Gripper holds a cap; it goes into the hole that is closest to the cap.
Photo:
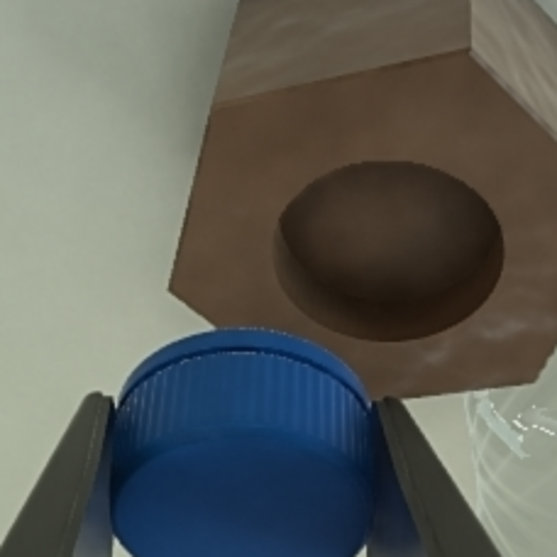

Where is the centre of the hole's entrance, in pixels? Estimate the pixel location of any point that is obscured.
(385, 257)

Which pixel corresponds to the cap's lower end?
(243, 422)

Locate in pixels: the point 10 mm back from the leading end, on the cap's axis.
(241, 486)

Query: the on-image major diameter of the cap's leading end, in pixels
256

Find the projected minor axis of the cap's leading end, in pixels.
176

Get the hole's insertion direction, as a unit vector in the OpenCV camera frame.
[0.16, -0.71, 0.69]

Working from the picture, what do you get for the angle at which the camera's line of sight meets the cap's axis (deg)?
47

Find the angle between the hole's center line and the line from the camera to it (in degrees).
39

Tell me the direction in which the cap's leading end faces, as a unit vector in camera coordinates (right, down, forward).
[0.06, -0.71, 0.70]

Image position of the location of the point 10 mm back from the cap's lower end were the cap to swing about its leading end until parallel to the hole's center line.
(232, 486)

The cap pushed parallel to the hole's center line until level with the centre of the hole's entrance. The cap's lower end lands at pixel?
(273, 246)

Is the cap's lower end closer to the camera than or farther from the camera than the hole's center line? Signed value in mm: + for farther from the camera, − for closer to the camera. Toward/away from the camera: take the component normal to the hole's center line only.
+0.2

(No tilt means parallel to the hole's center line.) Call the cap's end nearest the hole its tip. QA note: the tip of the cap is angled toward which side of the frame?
Left

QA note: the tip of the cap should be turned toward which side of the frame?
Right
